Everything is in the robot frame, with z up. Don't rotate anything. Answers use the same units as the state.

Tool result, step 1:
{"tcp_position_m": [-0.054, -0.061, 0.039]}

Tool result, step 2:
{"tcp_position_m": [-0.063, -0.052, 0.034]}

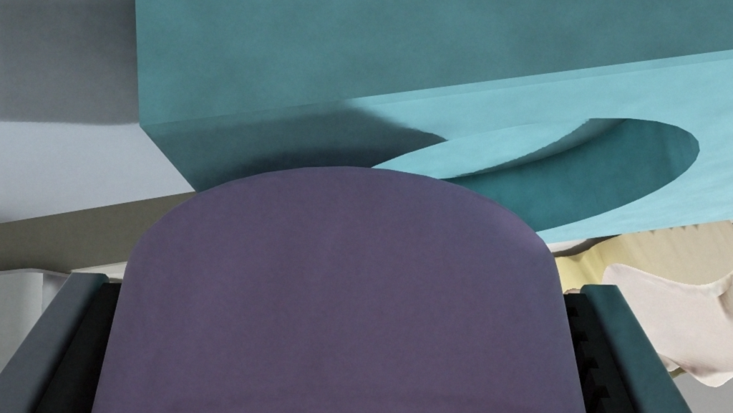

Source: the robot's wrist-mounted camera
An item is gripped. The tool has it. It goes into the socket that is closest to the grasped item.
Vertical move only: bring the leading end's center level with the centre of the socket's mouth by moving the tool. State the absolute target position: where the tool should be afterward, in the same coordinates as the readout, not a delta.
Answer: [-0.063, -0.052, 0.022]
